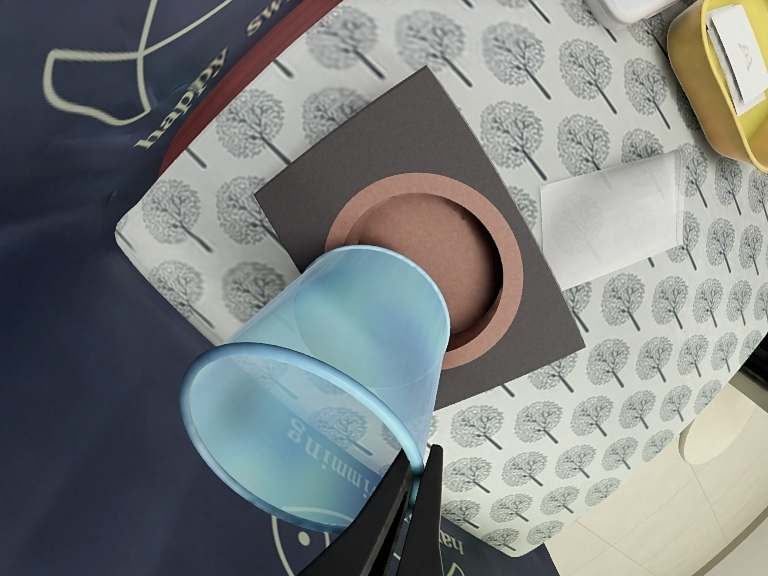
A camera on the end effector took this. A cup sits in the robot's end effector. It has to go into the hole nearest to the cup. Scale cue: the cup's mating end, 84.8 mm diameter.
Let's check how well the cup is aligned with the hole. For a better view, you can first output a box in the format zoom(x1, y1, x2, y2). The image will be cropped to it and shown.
zoom(130, 120, 550, 540)
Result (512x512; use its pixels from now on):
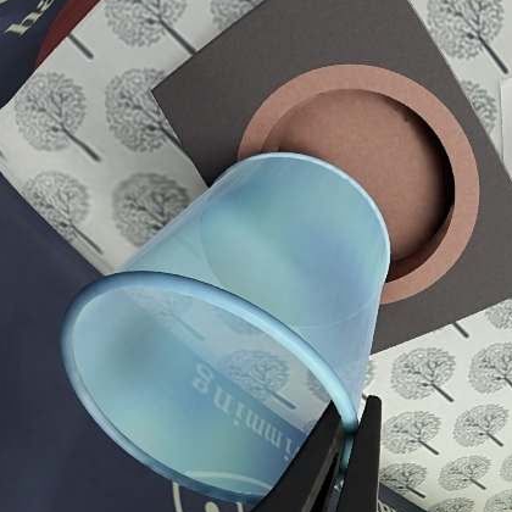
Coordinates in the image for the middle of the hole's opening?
[351, 192]
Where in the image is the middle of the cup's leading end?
[291, 246]
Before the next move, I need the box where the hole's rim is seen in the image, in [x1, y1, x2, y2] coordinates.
[256, 88, 455, 286]
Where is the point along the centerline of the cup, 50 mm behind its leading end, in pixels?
[251, 315]
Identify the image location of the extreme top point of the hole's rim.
[353, 88]
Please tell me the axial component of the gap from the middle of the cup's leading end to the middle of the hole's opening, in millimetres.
11.3 mm
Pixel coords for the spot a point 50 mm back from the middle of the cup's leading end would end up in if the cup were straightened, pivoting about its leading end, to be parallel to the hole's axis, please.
[242, 299]
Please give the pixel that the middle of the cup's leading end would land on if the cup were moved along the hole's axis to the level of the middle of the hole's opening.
[299, 236]
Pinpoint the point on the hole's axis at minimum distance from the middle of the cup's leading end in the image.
[345, 200]
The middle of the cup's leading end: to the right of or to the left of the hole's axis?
left
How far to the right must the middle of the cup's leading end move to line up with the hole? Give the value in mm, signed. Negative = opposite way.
23.1
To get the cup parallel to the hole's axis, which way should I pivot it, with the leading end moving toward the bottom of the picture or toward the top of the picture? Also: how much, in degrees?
down, 7 degrees
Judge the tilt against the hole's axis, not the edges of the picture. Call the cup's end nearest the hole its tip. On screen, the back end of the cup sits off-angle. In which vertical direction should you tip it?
Up
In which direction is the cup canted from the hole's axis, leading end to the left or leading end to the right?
left
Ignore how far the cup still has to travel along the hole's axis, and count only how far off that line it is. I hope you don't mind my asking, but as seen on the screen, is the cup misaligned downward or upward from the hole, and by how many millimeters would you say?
Downward, 22.6 mm
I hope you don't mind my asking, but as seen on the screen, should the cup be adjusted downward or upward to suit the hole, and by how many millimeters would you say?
Upward, 22.6 mm
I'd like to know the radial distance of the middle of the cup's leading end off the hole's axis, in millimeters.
32.3 mm
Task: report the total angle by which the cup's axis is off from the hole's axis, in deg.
7 degrees
